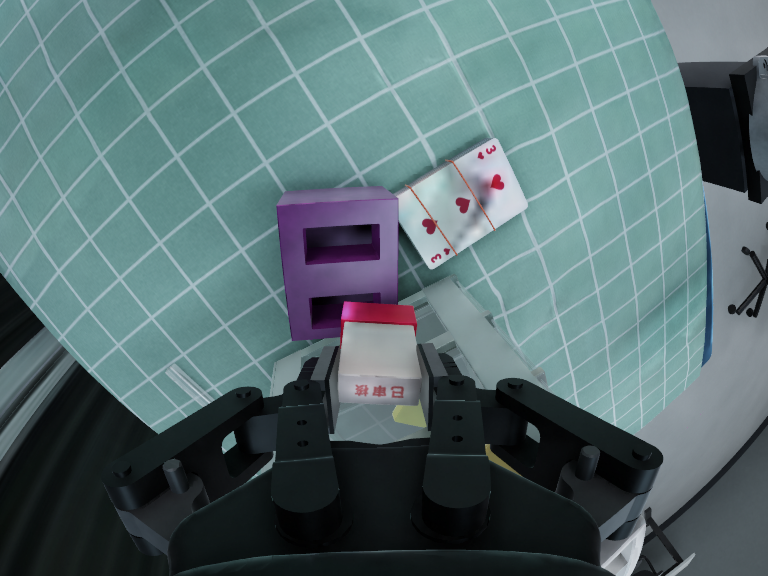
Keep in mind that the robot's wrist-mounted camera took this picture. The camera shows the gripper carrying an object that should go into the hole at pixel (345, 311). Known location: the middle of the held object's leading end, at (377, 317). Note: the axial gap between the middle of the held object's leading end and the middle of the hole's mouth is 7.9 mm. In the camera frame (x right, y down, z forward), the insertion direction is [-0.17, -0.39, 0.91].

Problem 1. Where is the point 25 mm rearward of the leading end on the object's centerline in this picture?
(378, 341)
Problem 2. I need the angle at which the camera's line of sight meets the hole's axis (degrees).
27°
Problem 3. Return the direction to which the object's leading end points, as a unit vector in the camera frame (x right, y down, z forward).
[-0.03, -0.39, 0.92]
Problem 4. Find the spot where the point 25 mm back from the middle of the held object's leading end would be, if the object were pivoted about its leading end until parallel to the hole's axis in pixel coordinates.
(385, 341)
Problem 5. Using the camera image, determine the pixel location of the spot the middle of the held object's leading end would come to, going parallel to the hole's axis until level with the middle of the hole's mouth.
(375, 311)
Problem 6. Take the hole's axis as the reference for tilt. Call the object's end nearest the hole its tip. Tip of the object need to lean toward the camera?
Yes
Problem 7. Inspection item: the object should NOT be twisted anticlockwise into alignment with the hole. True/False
False
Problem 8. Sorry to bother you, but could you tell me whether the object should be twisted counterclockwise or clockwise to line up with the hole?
Counterclockwise
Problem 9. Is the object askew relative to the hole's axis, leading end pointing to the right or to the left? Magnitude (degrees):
right, 8°
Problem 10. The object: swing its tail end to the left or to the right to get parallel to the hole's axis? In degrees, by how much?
right, 8°
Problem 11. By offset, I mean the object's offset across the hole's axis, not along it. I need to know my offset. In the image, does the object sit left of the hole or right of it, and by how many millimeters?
Right of it, 16.2 mm
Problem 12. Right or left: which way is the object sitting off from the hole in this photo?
right
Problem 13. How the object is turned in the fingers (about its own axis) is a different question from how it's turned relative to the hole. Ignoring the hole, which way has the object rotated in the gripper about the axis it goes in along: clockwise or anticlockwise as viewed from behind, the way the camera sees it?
clockwise
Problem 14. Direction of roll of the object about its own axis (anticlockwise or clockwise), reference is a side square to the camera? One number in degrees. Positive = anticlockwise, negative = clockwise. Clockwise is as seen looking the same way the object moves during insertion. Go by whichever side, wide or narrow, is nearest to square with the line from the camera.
-5
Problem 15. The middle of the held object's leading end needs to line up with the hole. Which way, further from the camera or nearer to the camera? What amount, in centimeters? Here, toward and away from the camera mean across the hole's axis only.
nearer, 0.47 cm
